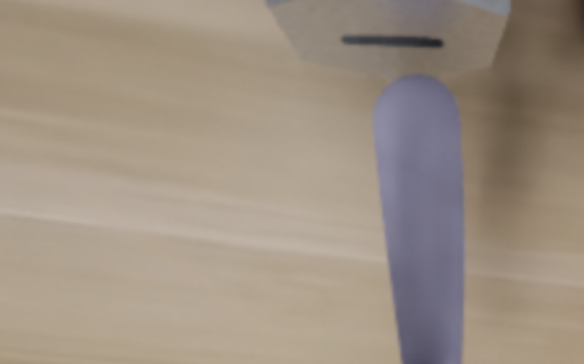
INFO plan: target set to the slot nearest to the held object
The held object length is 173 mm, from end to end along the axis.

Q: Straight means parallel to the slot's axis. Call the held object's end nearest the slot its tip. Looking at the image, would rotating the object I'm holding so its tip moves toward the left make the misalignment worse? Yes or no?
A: Yes
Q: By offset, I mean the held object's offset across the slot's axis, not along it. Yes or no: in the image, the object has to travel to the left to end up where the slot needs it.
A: Yes
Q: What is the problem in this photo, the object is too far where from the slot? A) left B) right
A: B
